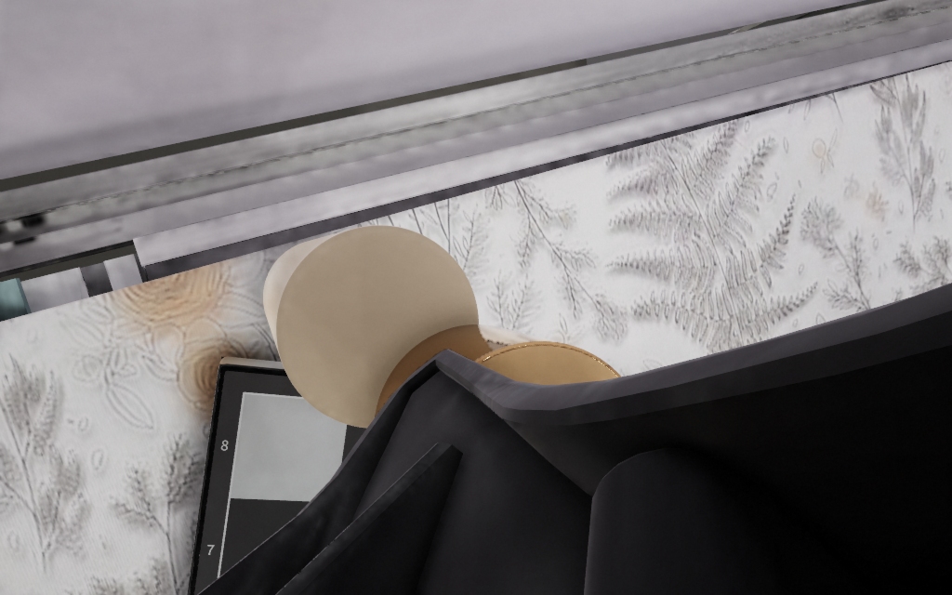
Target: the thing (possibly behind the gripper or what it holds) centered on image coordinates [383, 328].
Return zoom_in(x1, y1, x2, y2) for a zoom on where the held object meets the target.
zoom_in(150, 45, 700, 595)
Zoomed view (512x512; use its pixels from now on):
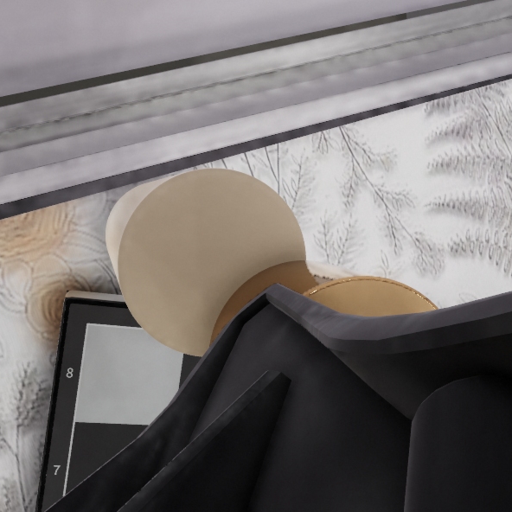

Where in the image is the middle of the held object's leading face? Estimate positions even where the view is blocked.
[301, 353]

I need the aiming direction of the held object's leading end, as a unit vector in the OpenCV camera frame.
[-0.29, -0.04, 0.96]

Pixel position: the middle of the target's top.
[217, 263]

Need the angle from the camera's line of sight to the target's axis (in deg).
12 deg

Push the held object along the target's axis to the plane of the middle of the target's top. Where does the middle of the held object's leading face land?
[295, 348]

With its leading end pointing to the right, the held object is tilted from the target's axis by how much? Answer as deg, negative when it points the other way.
+1

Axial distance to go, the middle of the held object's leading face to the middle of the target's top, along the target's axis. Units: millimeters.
Unclear from nearly end-on: roughly 0 to 14 mm. A side view would help.

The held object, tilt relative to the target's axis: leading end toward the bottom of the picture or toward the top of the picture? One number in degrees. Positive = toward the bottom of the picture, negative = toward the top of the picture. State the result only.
+1

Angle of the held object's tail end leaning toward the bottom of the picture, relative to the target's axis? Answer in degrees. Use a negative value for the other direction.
-1

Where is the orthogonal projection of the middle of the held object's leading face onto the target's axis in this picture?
[221, 265]

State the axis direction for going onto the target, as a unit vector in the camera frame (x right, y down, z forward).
[-0.31, -0.05, 0.95]

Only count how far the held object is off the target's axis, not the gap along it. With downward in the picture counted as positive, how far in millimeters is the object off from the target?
+21 mm

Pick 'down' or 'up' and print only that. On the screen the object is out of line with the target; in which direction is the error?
down

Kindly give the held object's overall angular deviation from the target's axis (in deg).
1 deg
